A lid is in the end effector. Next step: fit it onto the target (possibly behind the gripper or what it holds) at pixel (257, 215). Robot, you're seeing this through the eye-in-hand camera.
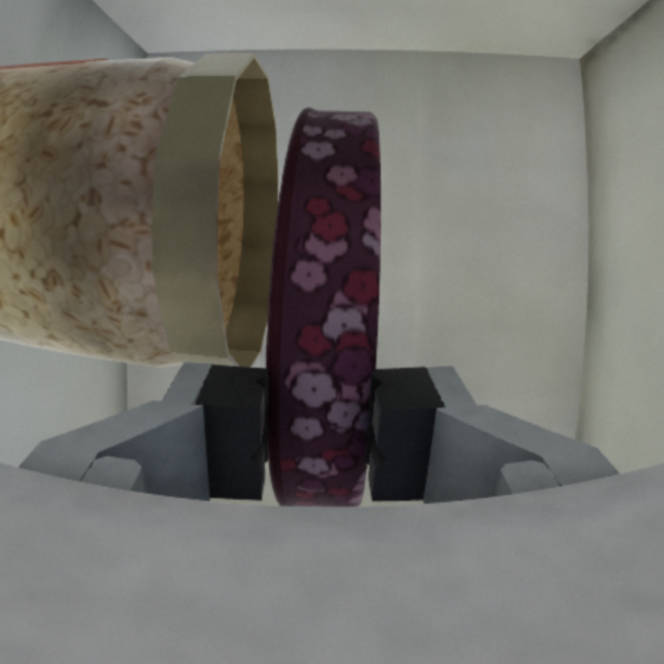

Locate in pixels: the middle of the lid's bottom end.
[298, 308]
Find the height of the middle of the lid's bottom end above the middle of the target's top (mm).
15.1 mm
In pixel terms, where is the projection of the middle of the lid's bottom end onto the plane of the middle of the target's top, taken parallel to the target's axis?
[241, 304]
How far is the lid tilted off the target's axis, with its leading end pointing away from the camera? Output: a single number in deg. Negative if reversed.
0.3
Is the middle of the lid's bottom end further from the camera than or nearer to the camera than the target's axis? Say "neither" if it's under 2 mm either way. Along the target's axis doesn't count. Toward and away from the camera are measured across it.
Nearer
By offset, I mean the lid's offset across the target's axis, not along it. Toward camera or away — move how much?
15.8 mm away from the camera.
